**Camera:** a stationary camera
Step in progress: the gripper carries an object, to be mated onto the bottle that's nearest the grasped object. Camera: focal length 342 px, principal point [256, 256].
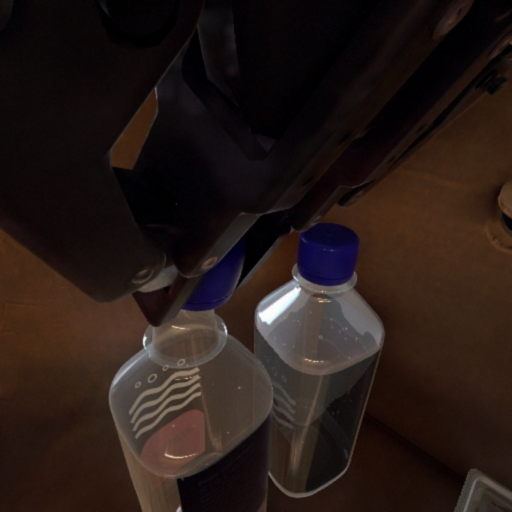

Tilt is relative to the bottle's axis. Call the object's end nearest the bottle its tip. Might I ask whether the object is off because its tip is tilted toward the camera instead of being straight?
No
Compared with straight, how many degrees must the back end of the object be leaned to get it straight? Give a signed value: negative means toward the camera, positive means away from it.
+9°
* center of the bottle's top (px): [181, 297]
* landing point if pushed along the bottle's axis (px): [195, 302]
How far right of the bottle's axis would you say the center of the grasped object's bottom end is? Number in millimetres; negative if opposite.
5
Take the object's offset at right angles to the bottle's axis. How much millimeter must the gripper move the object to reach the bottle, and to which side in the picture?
5 mm to the left
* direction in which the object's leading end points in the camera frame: [-0.23, 0.78, 0.58]
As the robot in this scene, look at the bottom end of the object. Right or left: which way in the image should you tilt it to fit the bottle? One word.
right
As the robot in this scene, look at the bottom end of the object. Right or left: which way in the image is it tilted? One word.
left
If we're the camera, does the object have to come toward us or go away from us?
away from us
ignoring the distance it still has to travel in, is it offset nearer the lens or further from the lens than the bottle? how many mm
nearer the lens, 4 mm
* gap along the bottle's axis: 9 mm
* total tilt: 14 degrees
